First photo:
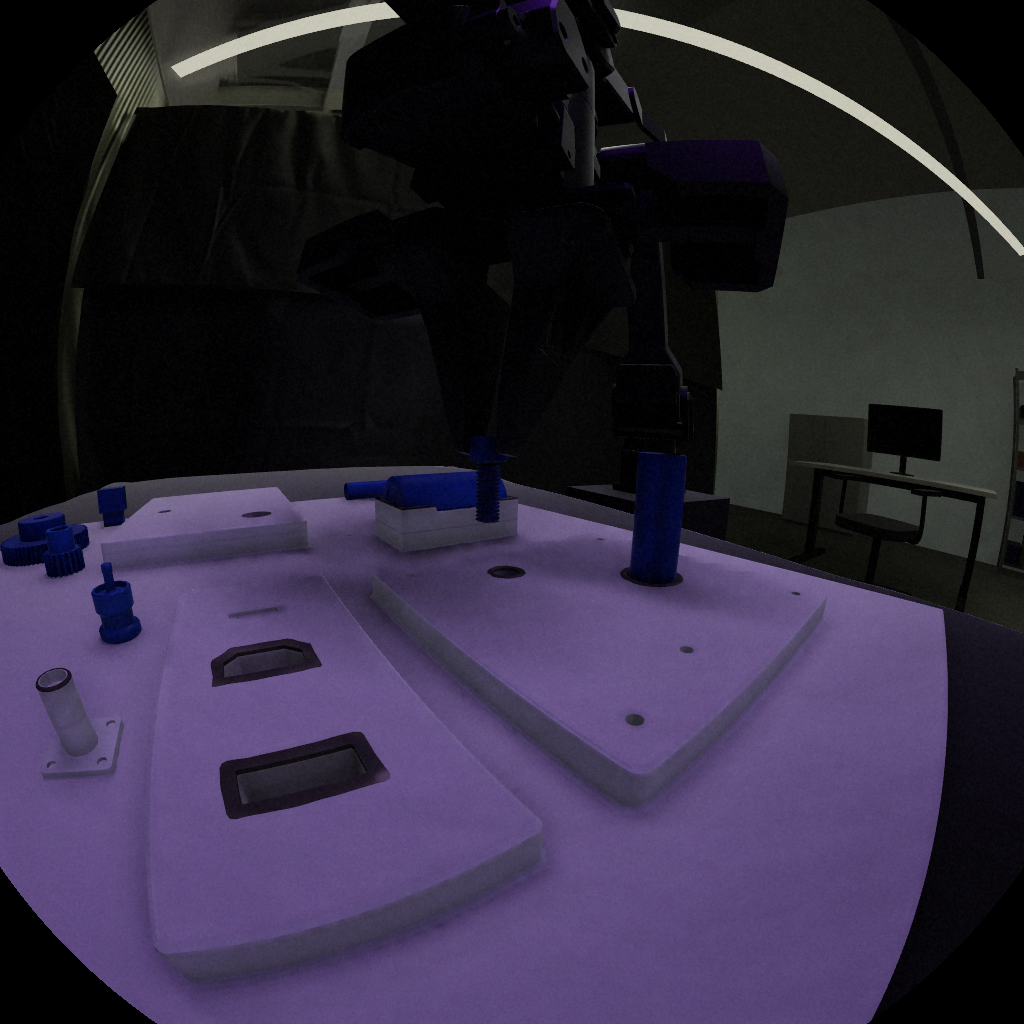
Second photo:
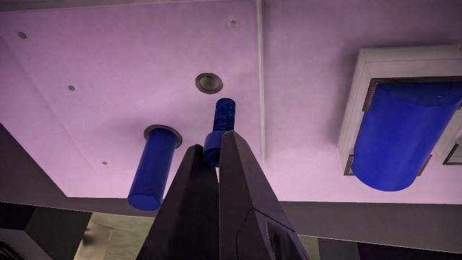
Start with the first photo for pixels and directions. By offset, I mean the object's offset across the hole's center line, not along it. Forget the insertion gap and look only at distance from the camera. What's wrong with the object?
Too far from the camera.
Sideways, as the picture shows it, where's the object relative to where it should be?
Too far left
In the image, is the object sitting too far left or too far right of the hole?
Left
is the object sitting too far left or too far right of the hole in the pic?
too far left
